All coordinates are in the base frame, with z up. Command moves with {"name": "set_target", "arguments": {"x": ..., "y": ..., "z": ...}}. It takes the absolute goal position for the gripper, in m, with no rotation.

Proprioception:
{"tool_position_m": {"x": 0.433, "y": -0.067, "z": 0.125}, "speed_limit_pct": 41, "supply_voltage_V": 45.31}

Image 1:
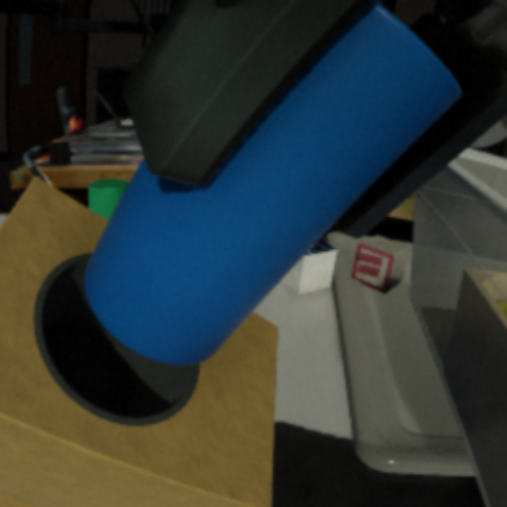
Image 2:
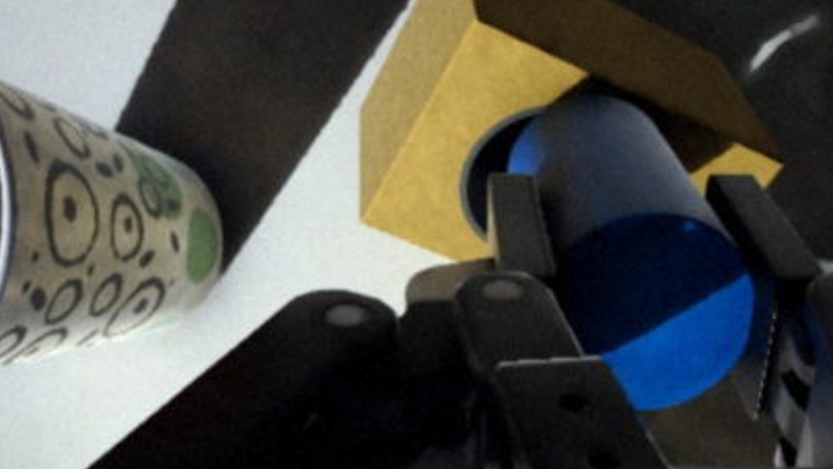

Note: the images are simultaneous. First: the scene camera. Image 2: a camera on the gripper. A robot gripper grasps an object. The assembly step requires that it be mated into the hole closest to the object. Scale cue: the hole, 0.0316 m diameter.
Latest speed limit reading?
41%
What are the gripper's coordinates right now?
{"x": 0.433, "y": -0.067, "z": 0.125}
